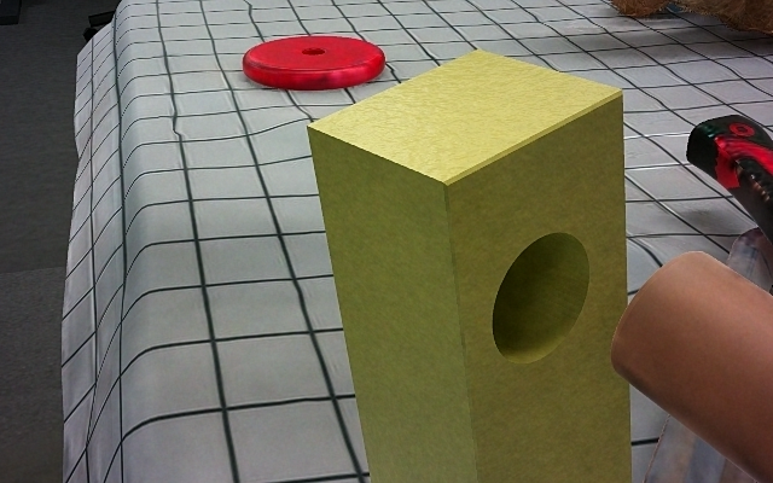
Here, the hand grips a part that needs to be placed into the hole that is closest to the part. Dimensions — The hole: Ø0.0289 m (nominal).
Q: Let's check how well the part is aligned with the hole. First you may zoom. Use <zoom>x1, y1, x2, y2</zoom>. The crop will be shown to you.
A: <zoom>313, 23, 773, 483</zoom>
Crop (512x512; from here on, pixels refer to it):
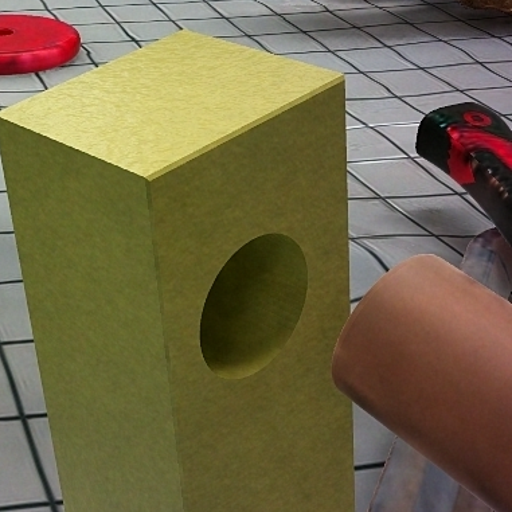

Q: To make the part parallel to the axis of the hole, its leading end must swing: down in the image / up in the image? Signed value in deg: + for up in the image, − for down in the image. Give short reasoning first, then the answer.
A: Leading end at (384, 321)
10 mm back along its center line: (432, 355)
If it were straight, that would be at (435, 343)
The difference has a component of 11.3 px down in the image
At about 6.23 px/mm, that's 11.3 / 6.23 = 1.8 mm
Its tail end leans asin(1.8 / 10) = 10° that way, so its leading end points up in the image
Answer: -10

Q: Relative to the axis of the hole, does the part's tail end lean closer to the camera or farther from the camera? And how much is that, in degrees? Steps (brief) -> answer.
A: If it were straight, the part would be seen about 59° from end-on
It's seen about 67° from end-on
Its tail end leans 67 - 59 = 8° farther from the camera, so its leading end points closer to the camera
Answer: Farther, 8°

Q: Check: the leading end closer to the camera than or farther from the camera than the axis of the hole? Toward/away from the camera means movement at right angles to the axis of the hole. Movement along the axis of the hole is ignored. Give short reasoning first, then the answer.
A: Leading end at (384, 321), hole at (255, 307)
Gap along the axis ≈ 28.9 mm
Pushed straight in, it lands at (256, 264)
Its miss has a component of 17.3 px closer to the camera
Scale that way ≈ 3.28 px/mm
Offset = 17.3 / 3.28 = 5.3 mm
Answer: Closer

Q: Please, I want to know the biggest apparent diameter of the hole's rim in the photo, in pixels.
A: 156 px

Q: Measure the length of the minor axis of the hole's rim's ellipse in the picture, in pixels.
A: 93 px

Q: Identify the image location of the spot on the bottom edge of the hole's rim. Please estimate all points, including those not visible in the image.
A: (222, 377)

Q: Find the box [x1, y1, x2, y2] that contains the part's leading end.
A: [327, 250, 440, 389]

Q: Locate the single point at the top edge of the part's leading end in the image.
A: (432, 252)

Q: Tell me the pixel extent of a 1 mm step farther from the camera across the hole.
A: 3.2

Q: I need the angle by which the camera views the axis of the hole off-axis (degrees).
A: 54°

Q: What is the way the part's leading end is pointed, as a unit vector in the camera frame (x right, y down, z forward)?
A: [-0.62, -0.51, 0.59]
